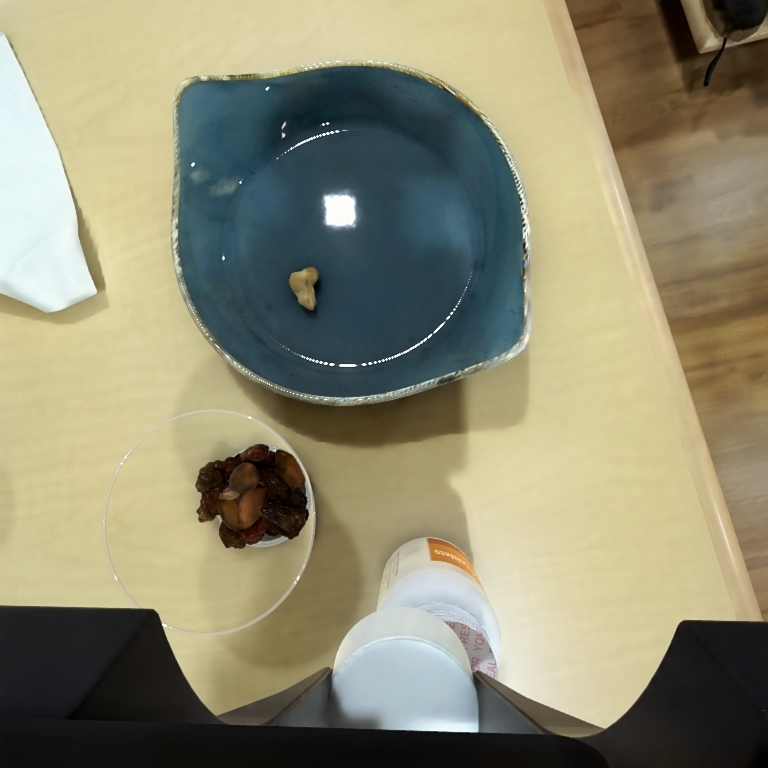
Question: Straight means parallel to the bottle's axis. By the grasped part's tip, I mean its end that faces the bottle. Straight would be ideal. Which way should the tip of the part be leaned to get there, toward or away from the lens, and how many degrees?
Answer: Away from the lens, 5°
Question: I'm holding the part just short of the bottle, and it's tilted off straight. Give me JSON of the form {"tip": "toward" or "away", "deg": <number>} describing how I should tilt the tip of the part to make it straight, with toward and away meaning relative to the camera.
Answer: {"tip": "away", "deg": 5}
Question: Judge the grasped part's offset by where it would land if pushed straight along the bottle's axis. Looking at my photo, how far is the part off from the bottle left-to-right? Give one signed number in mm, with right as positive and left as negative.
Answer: -13 mm
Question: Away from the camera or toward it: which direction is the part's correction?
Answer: Away from the camera.
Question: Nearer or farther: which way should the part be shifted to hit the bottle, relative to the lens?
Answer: Farther
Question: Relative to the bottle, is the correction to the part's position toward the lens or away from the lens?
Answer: Away from the lens
